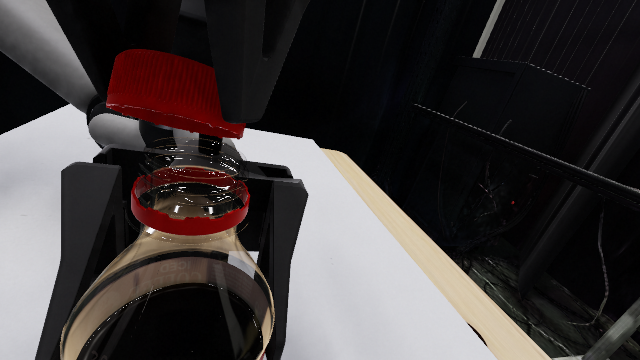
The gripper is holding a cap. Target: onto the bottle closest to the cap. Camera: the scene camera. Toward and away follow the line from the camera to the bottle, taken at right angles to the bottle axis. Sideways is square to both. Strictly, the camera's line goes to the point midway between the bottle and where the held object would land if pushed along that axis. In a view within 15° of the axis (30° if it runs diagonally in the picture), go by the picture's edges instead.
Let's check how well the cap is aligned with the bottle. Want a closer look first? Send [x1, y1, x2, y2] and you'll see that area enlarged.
[0, 0, 310, 310]
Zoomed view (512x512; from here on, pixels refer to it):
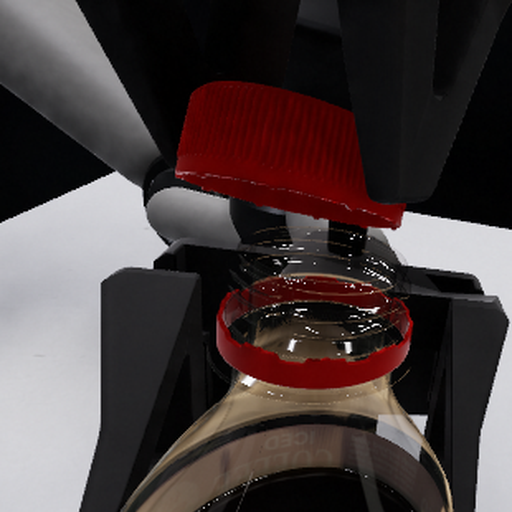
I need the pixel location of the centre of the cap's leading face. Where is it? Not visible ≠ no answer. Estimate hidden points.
(298, 207)
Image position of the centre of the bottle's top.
(329, 252)
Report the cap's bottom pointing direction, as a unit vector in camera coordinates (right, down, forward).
[-0.18, 0.98, -0.01]
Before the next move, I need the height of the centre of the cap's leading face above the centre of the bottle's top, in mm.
6.9
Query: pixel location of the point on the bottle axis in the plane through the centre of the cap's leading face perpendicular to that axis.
(333, 211)
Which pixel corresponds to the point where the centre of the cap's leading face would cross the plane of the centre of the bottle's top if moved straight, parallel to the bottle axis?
(295, 250)
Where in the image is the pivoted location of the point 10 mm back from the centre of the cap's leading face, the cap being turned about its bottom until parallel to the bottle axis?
(303, 139)
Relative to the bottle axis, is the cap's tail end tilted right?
yes
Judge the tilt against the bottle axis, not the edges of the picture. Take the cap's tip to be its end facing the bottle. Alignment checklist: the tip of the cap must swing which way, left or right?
right
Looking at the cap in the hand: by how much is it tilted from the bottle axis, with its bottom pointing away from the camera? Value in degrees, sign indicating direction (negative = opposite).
-23
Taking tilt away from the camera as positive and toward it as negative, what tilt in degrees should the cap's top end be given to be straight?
-23°
